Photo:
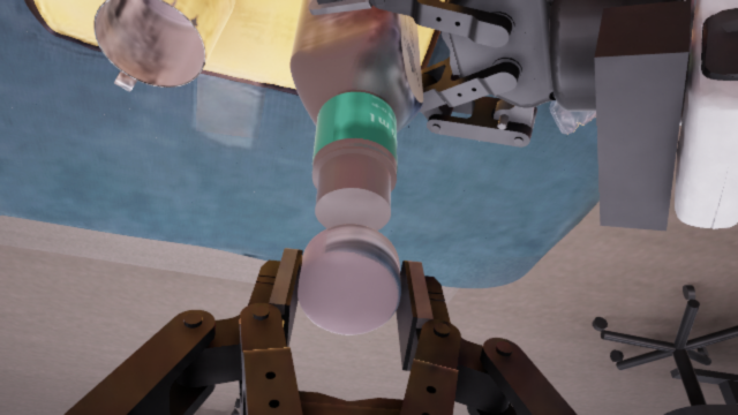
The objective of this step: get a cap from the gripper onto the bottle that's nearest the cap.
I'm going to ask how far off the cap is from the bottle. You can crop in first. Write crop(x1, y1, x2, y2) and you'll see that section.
crop(250, 120, 470, 340)
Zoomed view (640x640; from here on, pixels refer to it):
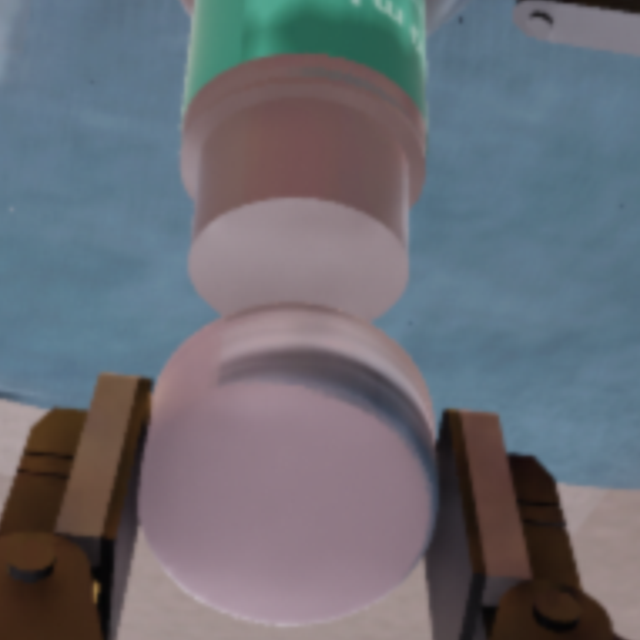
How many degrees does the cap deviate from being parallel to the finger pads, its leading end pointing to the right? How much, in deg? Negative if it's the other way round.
0
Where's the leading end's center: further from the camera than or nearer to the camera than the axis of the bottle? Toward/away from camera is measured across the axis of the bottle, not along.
Further
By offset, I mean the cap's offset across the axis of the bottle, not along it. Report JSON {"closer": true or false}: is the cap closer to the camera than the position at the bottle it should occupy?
{"closer": false}
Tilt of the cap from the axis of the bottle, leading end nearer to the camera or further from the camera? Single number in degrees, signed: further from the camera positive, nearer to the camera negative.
+24
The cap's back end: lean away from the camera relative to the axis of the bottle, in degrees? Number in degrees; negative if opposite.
-24
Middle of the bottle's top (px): x=299, y=272
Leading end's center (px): x=291, y=424
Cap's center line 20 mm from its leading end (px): x=287, y=511
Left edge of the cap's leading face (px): x=149, y=417
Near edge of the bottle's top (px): x=303, y=198
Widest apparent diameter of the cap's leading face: 284 px
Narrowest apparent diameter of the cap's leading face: 238 px
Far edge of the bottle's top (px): x=295, y=337
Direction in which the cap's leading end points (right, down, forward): [0.00, -0.45, 0.89]
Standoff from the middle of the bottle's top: 20.6 mm
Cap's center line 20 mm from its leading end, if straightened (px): x=284, y=554
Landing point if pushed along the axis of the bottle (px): x=298, y=306
